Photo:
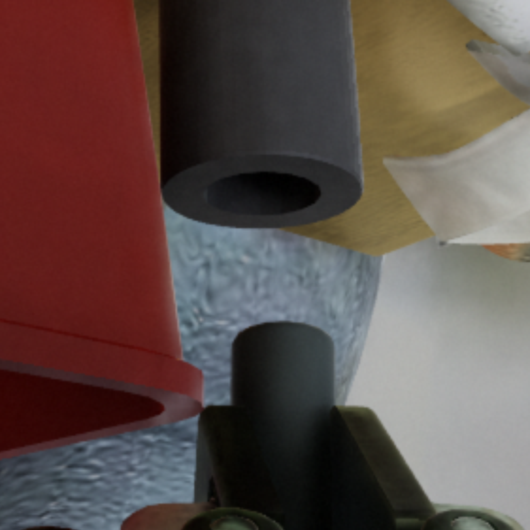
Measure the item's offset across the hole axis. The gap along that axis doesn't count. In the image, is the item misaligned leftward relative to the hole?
No
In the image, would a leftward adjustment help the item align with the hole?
Yes
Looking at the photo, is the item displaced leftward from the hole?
No
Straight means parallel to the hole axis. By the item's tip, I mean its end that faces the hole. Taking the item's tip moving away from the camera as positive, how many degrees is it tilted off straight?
6°
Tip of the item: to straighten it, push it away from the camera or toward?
Toward
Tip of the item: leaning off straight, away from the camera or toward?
Away
